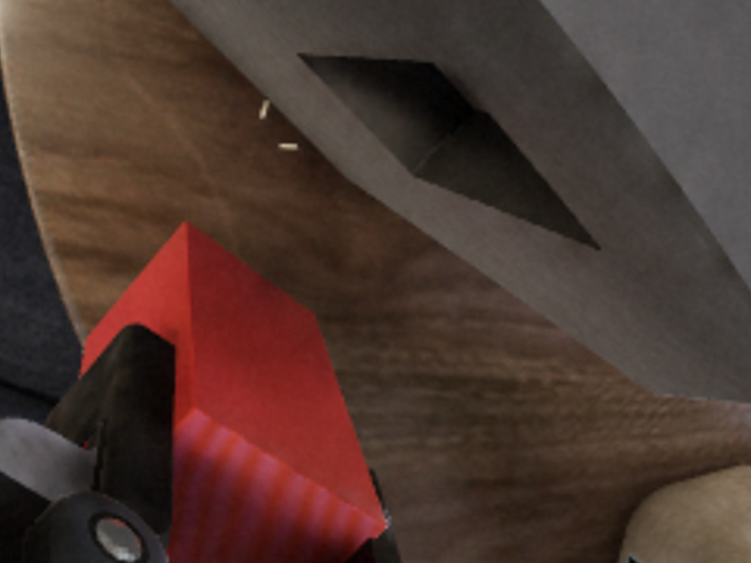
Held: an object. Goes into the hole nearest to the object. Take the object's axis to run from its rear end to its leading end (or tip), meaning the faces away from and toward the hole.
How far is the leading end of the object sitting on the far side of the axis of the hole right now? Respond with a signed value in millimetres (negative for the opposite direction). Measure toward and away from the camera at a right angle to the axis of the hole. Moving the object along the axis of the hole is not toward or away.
-1.6
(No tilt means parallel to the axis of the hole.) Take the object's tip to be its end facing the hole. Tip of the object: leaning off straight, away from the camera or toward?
Toward
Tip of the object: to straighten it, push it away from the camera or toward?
Away
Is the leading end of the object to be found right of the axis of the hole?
Yes
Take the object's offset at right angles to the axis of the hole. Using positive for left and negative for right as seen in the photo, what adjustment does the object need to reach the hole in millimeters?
+4.9 mm
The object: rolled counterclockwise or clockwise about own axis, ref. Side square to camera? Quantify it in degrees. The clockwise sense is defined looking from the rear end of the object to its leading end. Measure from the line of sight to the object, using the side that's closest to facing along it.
Clockwise, 23 deg
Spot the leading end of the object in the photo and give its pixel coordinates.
[271, 349]
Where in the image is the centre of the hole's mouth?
[425, 134]
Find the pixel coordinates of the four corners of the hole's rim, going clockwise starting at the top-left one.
[295, 53], [445, 62], [605, 252], [413, 176]
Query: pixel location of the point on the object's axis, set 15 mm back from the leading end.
[205, 420]
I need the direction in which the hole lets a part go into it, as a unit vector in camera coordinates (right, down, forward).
[0.69, -0.73, 0.03]
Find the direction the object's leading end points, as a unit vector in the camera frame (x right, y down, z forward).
[0.64, -0.74, -0.19]
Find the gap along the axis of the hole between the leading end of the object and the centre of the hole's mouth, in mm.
37.7 mm
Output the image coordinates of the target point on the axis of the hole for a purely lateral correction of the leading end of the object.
[247, 324]
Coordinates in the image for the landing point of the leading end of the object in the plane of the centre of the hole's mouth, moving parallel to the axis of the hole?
[451, 155]
